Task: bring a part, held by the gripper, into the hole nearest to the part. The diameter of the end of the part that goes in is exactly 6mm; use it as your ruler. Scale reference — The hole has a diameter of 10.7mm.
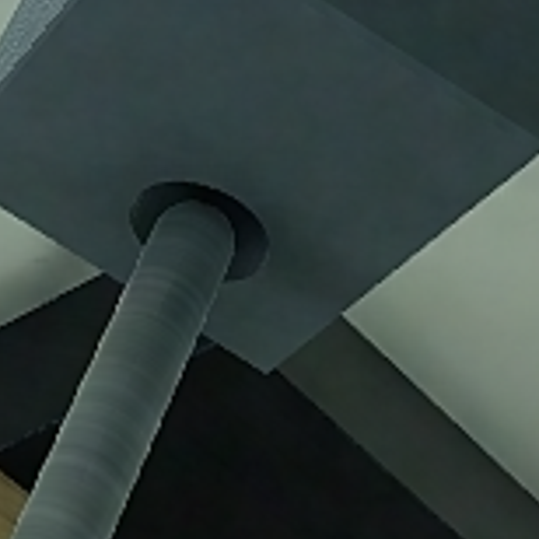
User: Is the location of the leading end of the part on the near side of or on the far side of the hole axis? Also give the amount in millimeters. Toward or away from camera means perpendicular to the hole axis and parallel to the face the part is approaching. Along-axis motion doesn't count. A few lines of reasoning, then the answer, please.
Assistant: Leading end at [205, 213], hole at [199, 232]
Gap along the axis ≈ 1.0 mm
Pushed straight in, it lands at [210, 203]
Its miss has a component of 31.1 px to the near side
Scale that way ≈ 8.64 px/mm
Offset = 31.1 / 8.64 = 3.6 mm
Final answer: 3.6 mm to the near side
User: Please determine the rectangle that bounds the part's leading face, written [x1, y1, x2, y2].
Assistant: [172, 188, 239, 237]
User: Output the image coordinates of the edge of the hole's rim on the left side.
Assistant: [131, 204]
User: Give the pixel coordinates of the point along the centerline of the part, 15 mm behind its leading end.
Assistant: [137, 366]
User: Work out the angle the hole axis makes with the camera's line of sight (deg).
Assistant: 51
